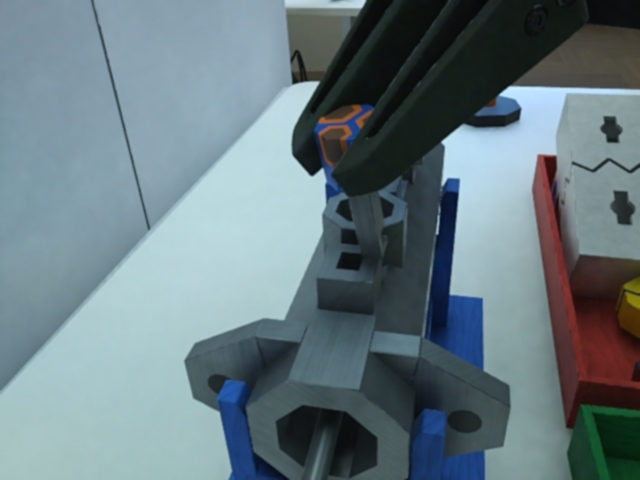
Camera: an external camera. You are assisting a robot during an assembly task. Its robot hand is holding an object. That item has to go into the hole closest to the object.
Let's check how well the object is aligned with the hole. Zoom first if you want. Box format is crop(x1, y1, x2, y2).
crop(300, 140, 430, 270)
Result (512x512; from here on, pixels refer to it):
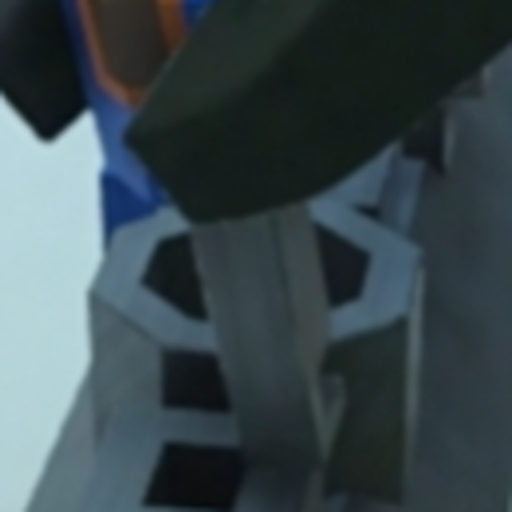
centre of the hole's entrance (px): [197, 477]
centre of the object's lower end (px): [296, 434]
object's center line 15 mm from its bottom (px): [262, 273]
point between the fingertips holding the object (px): [107, 107]
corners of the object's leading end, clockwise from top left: [269, 397], [347, 399], [324, 474], [243, 470]
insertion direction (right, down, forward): [0.05, 0.85, 0.53]
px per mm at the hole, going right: 13.8
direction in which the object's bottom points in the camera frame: [0.22, 0.75, 0.62]
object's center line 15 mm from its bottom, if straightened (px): [296, 253]
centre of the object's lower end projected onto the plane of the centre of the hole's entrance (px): [296, 453]

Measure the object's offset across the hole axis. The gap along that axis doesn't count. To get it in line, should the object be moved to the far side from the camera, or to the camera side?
To the camera side, 3 mm.

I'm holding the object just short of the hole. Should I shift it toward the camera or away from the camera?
I should shift it toward the camera.

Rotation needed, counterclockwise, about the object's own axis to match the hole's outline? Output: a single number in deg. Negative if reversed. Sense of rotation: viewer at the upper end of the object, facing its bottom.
5

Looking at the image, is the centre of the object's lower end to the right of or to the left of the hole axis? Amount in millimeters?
right, 7 mm

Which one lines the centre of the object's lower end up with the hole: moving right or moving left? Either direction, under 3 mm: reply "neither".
left

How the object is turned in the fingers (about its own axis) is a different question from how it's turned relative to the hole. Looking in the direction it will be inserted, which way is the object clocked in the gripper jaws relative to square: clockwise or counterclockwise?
Counterclockwise

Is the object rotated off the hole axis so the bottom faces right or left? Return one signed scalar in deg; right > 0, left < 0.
9

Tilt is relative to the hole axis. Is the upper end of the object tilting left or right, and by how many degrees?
Left, 9 degrees

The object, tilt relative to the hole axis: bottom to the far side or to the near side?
far side
